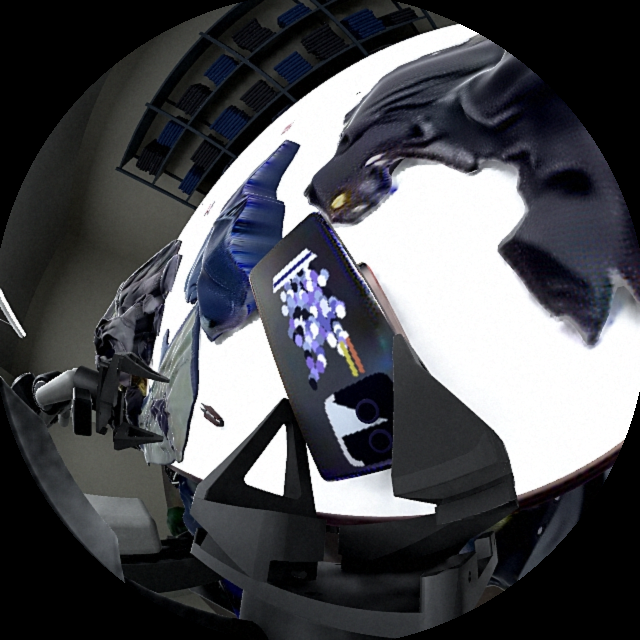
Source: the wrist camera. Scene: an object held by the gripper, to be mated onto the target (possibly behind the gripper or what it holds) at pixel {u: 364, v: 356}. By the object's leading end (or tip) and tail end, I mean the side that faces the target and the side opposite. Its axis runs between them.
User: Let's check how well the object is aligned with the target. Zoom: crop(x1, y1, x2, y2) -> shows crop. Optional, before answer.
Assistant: crop(190, 130, 560, 500)
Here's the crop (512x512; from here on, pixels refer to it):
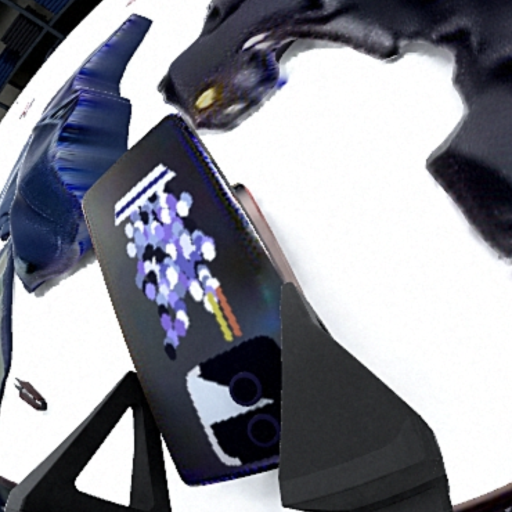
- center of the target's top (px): (241, 313)
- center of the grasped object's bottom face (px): (190, 290)
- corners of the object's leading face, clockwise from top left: (90, 202), (184, 114), (360, 431), (194, 481)
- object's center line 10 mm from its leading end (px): (177, 288)
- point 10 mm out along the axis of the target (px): (232, 310)
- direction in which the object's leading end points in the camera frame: [0.56, 0.13, 0.82]
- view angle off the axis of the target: 29°
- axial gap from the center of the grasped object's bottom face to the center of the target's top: 49.2 mm
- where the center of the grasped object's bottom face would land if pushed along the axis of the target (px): (243, 308)

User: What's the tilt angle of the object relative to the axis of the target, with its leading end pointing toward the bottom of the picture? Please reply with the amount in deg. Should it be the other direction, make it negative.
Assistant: -7

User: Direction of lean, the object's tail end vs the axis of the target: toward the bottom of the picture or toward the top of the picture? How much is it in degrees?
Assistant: down, 7°

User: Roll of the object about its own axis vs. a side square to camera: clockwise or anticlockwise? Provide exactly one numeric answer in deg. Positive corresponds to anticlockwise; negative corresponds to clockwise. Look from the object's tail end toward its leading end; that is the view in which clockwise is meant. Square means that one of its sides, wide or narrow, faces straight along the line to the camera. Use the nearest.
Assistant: 34

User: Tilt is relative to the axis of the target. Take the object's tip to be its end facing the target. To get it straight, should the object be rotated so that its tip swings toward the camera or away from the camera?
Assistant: Toward the camera
